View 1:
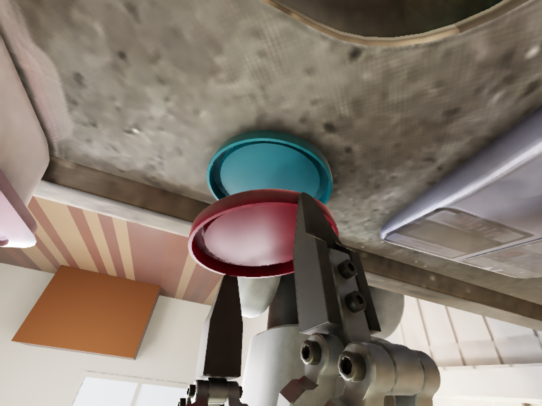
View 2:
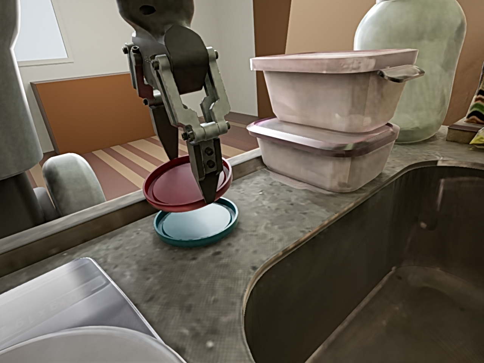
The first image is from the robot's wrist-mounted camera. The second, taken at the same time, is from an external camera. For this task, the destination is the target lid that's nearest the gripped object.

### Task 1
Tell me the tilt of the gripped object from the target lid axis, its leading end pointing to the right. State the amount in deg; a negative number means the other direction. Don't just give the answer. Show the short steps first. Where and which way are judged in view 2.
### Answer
Leading end at [189, 184]
10 mm back along its center line: [187, 175]
If it were straight, that would be at [188, 174]
The difference has a component of 1.2 px to the left
At about 1.12 px/mm, that's 1.2 / 1.12 = 1.1 mm
Its rear end leans asin(1.1 / 10) = 6° that way, so its leading end points to the right
So: +6

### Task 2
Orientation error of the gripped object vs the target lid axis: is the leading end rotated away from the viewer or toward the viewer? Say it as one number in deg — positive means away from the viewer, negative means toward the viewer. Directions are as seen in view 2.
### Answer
+9
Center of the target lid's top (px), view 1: [268, 189]
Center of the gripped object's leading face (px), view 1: [263, 234]
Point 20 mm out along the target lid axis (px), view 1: [265, 214]
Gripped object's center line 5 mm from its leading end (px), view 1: [264, 242]
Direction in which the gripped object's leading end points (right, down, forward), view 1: [-0.09, -0.78, 0.62]
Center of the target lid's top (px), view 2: [196, 214]
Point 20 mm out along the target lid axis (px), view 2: [193, 196]
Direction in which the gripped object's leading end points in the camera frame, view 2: [0.14, 0.81, 0.57]
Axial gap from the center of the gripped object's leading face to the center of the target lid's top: 33.5 mm
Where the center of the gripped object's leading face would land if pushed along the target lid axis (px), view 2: [194, 214]
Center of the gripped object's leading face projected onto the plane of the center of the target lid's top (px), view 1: [269, 190]
